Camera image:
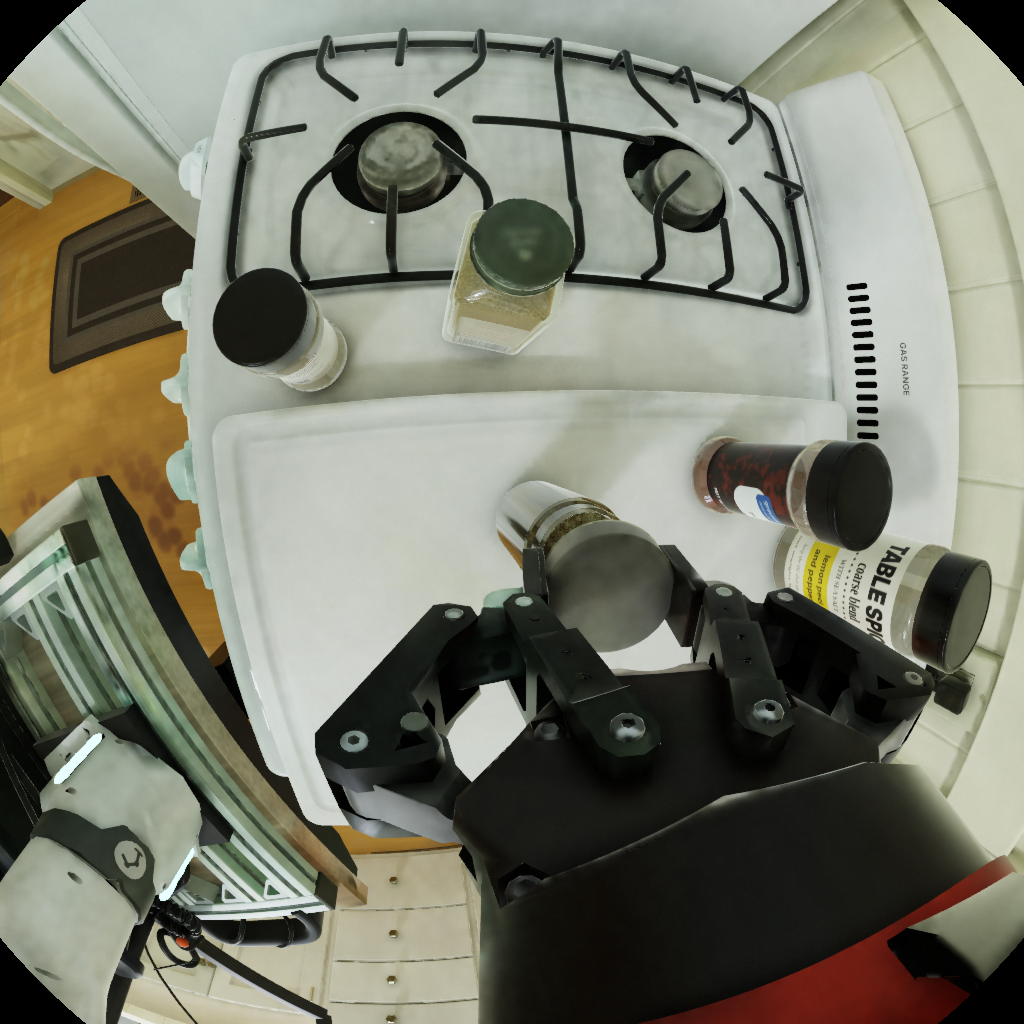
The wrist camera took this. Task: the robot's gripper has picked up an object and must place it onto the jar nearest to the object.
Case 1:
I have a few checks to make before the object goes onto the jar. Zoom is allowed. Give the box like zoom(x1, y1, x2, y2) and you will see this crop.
zoom(470, 450, 690, 670)
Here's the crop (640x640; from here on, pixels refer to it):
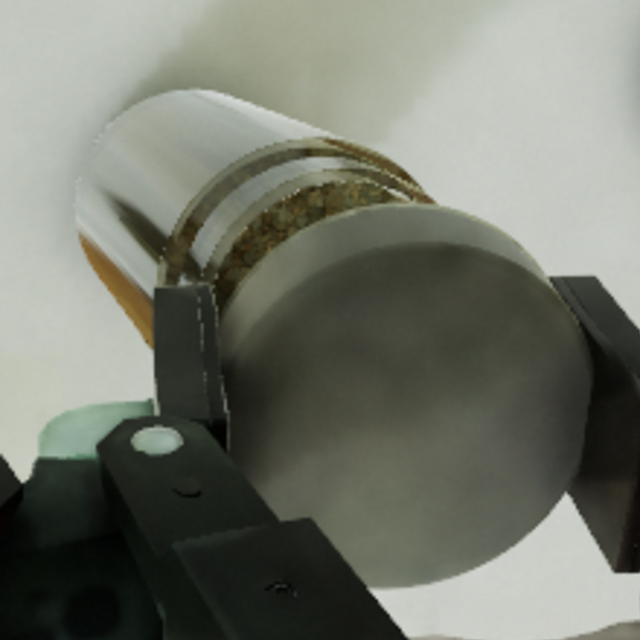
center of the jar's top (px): [341, 318]
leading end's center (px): [388, 377]
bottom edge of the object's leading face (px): [373, 535]
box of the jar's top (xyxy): [195, 169, 476, 460]
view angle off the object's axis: 29°
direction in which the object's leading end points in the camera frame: [0.00, -0.31, 0.95]
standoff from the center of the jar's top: 13 mm
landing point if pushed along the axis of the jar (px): [352, 348]
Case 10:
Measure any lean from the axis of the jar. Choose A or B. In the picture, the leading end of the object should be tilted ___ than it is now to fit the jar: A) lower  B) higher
A
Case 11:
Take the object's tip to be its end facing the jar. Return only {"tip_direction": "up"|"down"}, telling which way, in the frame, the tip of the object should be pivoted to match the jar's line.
{"tip_direction": "down"}
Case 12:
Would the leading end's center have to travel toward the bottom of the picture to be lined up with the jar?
no
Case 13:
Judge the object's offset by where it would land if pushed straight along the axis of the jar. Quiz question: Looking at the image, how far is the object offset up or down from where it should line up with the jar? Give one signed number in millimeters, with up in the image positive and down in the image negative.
-4 mm
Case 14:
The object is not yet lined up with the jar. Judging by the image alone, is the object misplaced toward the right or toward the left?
Toward the right
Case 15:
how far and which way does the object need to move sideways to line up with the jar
2 mm left
